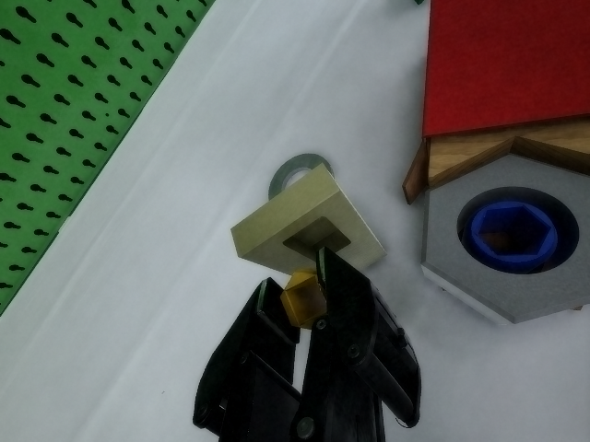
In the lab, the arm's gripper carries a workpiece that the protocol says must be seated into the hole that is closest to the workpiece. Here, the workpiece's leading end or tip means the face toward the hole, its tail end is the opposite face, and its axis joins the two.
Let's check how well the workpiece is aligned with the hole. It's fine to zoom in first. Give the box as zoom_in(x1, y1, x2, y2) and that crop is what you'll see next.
zoom_in(170, 150, 400, 380)
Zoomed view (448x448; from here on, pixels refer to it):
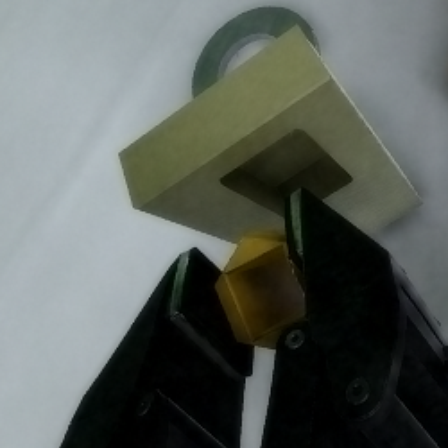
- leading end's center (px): (275, 229)
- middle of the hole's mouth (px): (293, 180)
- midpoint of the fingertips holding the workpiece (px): (269, 258)
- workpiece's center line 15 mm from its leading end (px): (298, 279)
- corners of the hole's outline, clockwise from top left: (215, 181), (299, 126), (355, 179), (288, 220)
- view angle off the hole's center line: 64°
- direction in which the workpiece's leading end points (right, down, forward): [-0.41, -0.86, 0.31]
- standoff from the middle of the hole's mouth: 13.5 mm
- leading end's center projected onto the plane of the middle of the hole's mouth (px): (257, 190)

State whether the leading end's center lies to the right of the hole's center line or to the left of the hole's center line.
left

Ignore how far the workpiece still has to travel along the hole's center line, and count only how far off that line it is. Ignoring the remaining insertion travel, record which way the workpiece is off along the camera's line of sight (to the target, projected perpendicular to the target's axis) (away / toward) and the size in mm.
Toward, 4.0 mm

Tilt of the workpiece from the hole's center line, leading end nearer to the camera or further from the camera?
nearer

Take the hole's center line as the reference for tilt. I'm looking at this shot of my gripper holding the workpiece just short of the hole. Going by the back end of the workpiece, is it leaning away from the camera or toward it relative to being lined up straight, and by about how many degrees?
Away from the camera, 15°
